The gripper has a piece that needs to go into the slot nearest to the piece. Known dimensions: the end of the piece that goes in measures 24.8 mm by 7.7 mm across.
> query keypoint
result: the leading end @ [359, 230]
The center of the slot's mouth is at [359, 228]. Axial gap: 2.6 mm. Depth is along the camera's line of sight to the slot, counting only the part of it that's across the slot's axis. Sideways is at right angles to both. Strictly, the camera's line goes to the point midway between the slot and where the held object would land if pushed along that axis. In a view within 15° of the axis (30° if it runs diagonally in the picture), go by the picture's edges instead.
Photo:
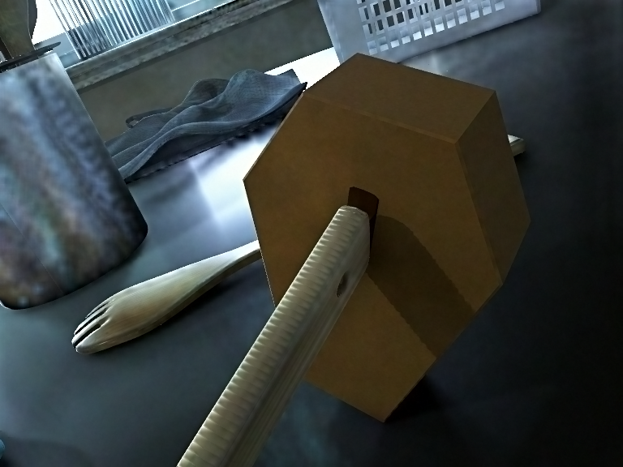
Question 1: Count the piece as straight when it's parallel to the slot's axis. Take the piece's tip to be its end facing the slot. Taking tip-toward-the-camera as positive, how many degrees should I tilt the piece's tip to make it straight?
-13 degrees

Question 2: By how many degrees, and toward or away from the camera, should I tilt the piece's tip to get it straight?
13 degrees, away from the camera.

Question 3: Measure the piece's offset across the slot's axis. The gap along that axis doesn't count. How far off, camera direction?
2 mm too close to the camera.

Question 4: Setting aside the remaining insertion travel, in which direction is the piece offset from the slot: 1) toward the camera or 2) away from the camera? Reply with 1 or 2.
1
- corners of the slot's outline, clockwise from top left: [349, 184], [379, 195], [367, 267], [341, 256]
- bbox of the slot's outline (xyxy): [341, 184, 379, 267]
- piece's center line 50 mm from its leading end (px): [254, 393]
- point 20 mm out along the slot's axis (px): [322, 272]
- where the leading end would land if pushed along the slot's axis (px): [363, 225]
